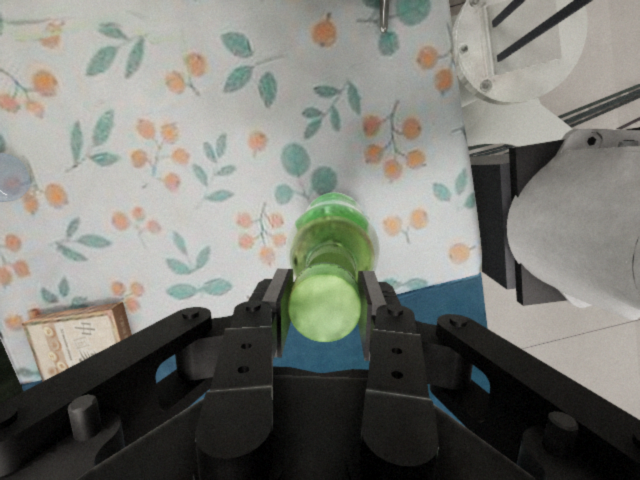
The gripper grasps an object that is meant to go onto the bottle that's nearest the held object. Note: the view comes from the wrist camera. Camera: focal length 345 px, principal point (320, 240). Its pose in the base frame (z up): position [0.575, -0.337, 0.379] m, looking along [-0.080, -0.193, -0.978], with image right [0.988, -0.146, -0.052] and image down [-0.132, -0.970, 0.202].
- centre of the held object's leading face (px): (325, 294)
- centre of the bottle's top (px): (330, 276)
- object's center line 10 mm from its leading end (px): (324, 302)
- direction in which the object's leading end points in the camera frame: [0.04, -0.20, 0.98]
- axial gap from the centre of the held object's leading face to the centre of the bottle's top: 19.4 mm
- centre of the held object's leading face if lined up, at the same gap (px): (329, 290)
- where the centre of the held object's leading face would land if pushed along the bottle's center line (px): (326, 280)

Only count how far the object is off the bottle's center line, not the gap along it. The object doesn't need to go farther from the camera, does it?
No, it doesn't.

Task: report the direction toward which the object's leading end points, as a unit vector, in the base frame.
[-0.01, 0.00, -1.00]

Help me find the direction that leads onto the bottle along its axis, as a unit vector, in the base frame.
[0.00, 0.00, -1.00]

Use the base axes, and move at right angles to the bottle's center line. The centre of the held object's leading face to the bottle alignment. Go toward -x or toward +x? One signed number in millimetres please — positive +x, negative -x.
2.1
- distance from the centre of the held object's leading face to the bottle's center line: 2.8 mm
